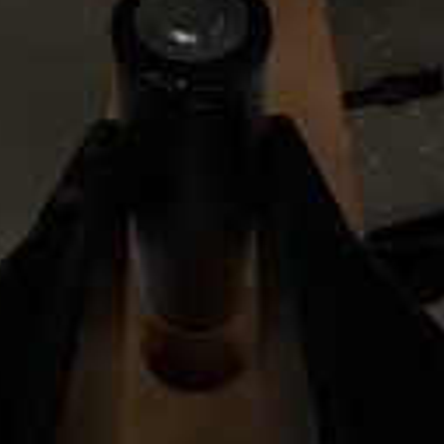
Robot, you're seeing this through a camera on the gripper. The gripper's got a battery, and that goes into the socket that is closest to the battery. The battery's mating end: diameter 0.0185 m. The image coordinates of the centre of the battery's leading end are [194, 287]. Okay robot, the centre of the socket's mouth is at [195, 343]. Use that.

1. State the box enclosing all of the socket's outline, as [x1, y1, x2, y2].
[141, 296, 250, 392]
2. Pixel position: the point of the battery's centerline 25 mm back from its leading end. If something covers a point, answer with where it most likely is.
[193, 213]
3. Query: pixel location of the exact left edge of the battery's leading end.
[140, 287]
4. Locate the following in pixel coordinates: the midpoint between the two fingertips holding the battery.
[192, 205]
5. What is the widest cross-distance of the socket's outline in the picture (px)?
109
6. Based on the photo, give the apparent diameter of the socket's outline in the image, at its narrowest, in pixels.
96
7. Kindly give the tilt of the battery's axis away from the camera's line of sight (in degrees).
26
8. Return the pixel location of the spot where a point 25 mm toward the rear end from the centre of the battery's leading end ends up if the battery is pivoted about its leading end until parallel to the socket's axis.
[193, 201]
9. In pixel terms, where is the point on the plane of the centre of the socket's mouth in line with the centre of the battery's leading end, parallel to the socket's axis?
[195, 335]
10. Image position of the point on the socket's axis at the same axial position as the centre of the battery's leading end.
[195, 296]
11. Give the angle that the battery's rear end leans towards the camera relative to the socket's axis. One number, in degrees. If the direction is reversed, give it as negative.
+5
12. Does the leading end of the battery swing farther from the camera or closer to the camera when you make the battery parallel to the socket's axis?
Closer
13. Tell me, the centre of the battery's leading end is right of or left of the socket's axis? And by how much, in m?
0.0001 m left
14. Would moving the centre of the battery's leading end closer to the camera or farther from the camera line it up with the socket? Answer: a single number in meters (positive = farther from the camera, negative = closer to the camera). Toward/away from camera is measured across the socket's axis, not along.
-0.0017
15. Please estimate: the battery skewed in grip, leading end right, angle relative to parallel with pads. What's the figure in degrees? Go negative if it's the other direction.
0
